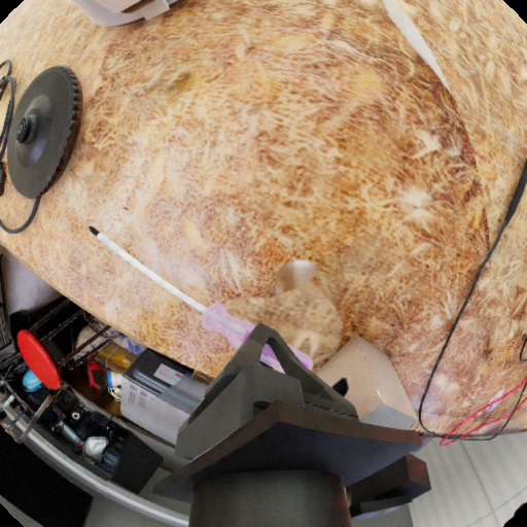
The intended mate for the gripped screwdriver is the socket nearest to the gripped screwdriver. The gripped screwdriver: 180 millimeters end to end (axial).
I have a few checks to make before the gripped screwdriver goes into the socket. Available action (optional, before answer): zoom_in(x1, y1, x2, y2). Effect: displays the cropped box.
zoom_in(250, 300, 390, 440)
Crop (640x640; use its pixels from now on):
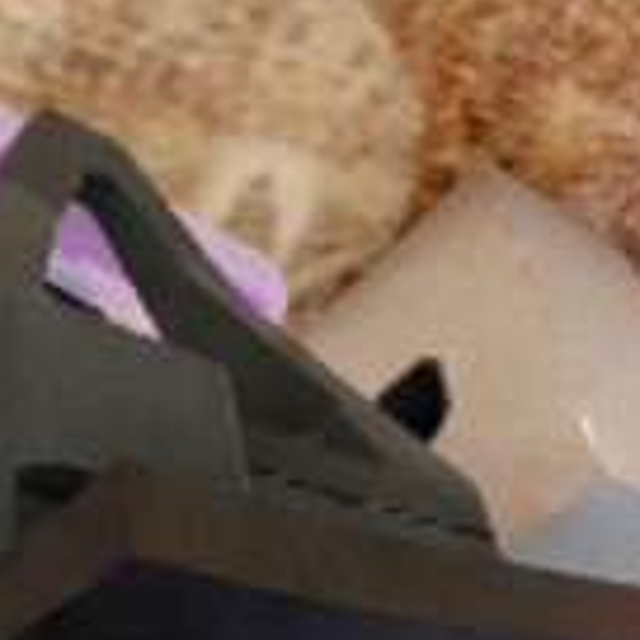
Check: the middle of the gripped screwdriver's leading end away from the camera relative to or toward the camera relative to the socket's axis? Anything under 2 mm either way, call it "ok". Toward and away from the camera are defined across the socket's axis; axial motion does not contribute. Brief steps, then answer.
Leading end at [262, 323], socket at [405, 415]
Gap along the axis ≈ 36.4 mm
Pushed straight in, it lands at [429, 414]
Its miss has a component of 19.8 px toward the camera
Scale that way ≈ 3.4 px/mm
Offset = 19.8 / 3.4 = 5.8 mm
Answer: Toward
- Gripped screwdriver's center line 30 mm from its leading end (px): [99, 236]
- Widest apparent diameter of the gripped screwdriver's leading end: 98 px
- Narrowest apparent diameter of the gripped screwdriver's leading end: 46 px
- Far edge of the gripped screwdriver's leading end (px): [242, 312]
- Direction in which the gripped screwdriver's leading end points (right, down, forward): [0.83, 0.55, 0.11]
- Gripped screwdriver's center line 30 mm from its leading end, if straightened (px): [101, 229]
